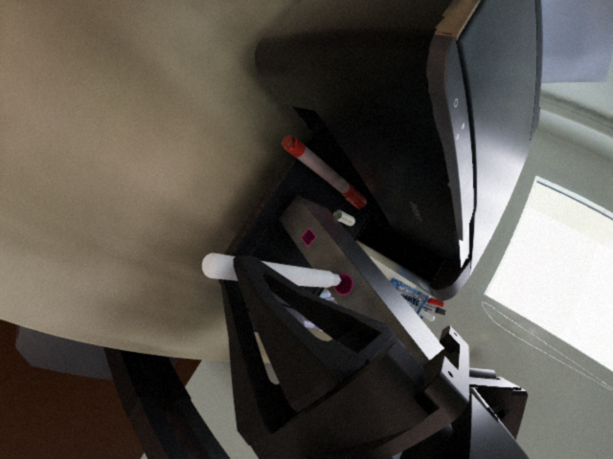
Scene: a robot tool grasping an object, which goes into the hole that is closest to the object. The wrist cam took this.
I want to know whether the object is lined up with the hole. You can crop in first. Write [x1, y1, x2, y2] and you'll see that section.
[270, 230, 370, 330]
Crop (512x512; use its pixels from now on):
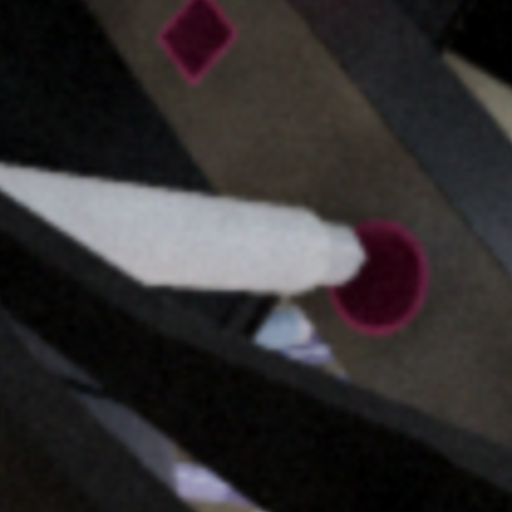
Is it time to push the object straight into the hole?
Not yet. Move the object 3 mm down in the image and 3 mm closer to the camera. Then guide it straight in.
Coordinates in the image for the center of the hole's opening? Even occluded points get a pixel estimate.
(377, 277)
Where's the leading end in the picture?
(360, 257)
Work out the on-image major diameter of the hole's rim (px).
101 px
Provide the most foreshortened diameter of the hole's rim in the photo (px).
87 px
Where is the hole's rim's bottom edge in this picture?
(371, 327)
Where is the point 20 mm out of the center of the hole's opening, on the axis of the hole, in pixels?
(303, 271)
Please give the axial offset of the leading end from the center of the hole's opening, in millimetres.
1 mm
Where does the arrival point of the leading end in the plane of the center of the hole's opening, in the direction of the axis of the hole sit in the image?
(363, 257)
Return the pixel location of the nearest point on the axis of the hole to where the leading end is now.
(374, 276)
